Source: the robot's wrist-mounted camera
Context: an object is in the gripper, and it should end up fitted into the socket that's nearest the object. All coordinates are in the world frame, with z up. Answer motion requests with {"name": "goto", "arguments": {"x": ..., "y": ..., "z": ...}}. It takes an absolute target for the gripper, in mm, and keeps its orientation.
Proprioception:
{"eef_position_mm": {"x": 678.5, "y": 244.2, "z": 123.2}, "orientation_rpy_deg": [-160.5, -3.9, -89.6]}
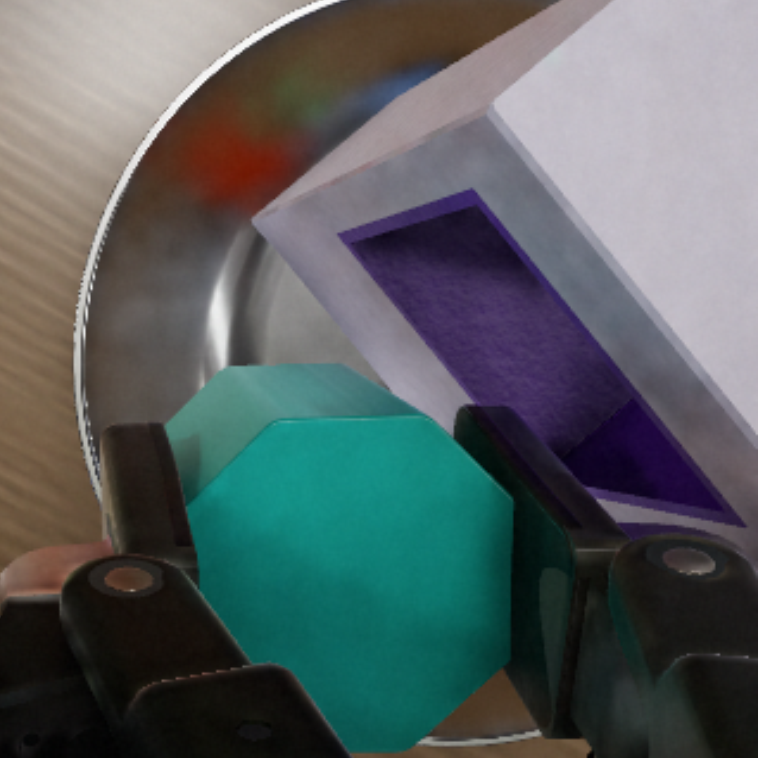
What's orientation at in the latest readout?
[-160.5, -3.9, -89.6]
